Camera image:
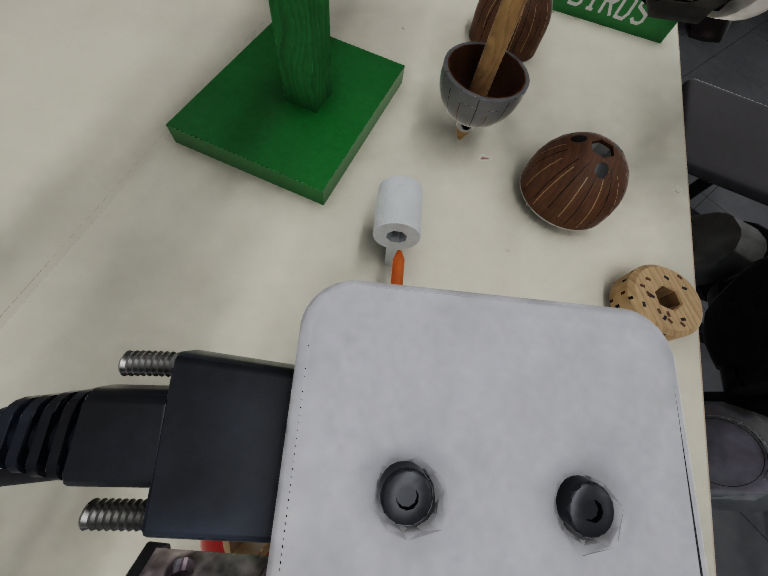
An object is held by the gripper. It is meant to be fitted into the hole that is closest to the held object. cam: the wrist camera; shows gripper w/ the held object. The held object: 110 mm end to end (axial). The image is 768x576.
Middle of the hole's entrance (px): (396, 237)
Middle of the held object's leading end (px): (399, 251)
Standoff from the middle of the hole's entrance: 8 mm
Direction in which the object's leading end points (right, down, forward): [0.09, -0.91, 0.40]
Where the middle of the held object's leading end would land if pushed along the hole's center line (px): (400, 239)

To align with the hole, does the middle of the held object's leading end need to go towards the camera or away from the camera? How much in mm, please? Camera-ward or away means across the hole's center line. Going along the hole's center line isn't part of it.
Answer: 2 mm towards

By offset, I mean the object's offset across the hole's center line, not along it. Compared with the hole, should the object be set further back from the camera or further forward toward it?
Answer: Further forward
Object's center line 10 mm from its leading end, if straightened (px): (397, 266)

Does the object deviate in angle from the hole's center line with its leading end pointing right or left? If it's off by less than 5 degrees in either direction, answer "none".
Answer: none

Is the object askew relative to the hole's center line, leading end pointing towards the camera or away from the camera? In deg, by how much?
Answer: 0 degrees
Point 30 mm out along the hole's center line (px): (392, 284)

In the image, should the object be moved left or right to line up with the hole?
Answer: Left

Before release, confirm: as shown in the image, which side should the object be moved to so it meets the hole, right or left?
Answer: Left
